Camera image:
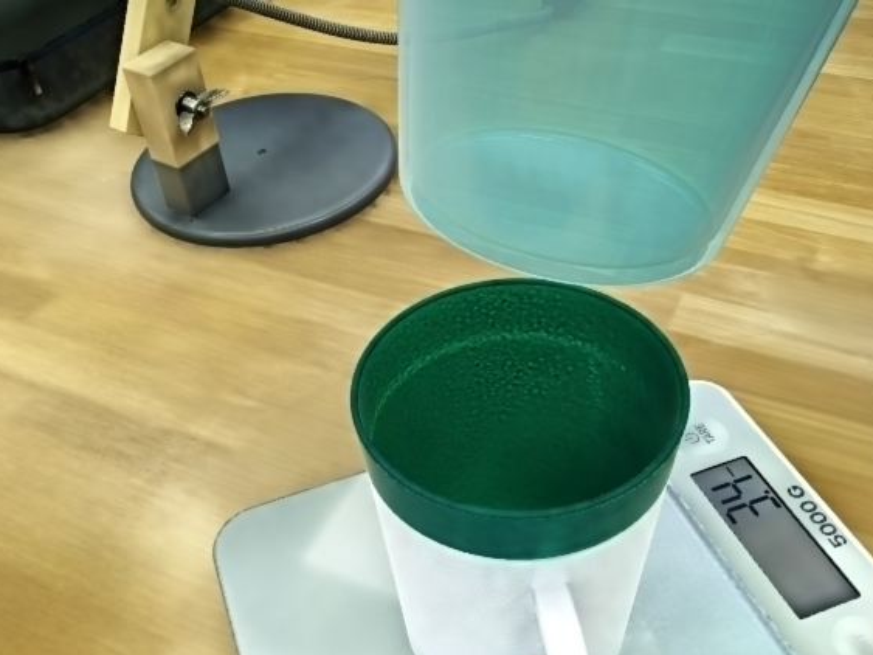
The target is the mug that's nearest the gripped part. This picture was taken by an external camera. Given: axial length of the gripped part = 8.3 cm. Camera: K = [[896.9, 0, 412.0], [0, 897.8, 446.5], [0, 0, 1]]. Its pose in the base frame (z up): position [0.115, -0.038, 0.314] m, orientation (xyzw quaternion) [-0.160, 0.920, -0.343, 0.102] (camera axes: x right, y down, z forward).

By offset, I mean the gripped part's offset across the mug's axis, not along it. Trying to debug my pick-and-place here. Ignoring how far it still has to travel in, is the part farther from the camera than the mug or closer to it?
Closer

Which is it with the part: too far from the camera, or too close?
Too close to the camera, 10.1 mm.

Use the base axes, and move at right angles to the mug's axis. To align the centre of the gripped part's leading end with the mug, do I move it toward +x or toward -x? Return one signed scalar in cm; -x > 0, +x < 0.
-0.96

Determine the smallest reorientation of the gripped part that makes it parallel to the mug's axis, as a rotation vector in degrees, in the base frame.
[-11, 8, 0]

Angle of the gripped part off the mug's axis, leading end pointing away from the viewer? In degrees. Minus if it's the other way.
-8

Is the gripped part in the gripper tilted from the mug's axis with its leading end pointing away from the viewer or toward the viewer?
toward

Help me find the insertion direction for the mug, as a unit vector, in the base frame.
[0.00, 0.00, -1.00]

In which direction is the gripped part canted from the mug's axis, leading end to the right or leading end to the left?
left

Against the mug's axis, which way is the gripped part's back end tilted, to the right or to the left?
right

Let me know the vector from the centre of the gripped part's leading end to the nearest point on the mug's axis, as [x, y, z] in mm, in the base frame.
[9.6, -7.9, 0.0]
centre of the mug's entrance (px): (516, 382)
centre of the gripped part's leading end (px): (559, 205)
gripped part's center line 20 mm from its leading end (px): (589, 87)
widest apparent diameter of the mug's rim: 325 px
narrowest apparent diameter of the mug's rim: 227 px
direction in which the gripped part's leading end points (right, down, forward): [-0.12, 0.75, 0.65]
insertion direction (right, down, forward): [0.08, 0.66, 0.74]
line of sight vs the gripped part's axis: 66 deg
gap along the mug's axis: 5.21 cm
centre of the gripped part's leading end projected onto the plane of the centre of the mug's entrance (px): (549, 415)
